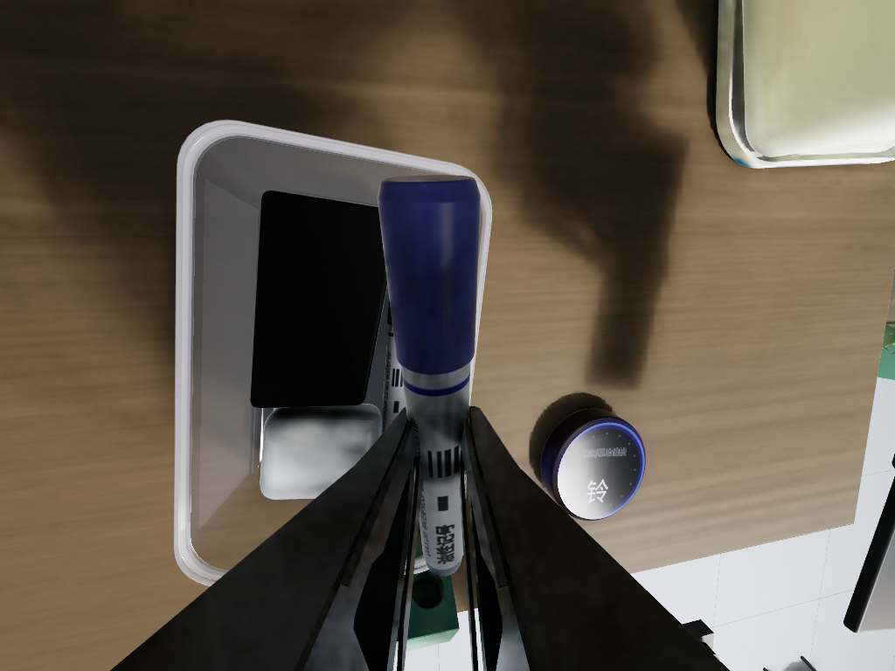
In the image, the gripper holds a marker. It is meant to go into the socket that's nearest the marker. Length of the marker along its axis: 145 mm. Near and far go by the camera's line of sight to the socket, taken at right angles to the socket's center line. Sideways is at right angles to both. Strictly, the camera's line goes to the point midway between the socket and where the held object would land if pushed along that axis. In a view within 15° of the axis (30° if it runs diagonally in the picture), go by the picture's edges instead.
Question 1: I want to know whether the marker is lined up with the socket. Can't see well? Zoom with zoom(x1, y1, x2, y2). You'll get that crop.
zoom(330, 470, 530, 670)
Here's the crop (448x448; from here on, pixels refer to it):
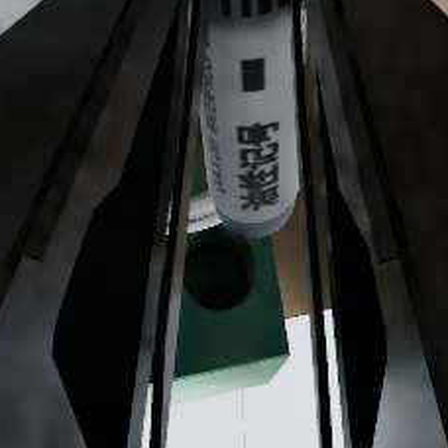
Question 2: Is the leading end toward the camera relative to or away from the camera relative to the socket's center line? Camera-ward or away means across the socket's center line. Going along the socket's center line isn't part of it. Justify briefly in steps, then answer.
Leading end at (255,197), socket at (219,267)
Gap along the axis ≈ 53.3 mm
Pushed straight in, it lands at (216,283)
Its miss has a component of 15.6 px toward the camera
Scale that way ≈ 5.07 px/mm
Offset = 15.6 / 5.07 = 3.1 mm
Answer: Toward
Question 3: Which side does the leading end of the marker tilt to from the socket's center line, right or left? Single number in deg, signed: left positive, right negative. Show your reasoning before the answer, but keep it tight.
Leading end at (255,197)
50 mm back along its center line: (247,37)
If it were straight, that would be at (312,69)
The difference has a component of 73.3 px left
At about 6.82 px/mm, that's 73.3 / 6.82 = 10.7 mm
Its back end leans asin(10.7 / 50) = 12° that way, so its leading end points right
Answer: -12
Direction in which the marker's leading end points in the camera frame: [0.02, 0.86, 0.52]
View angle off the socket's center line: 16°
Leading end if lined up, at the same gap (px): (258,178)
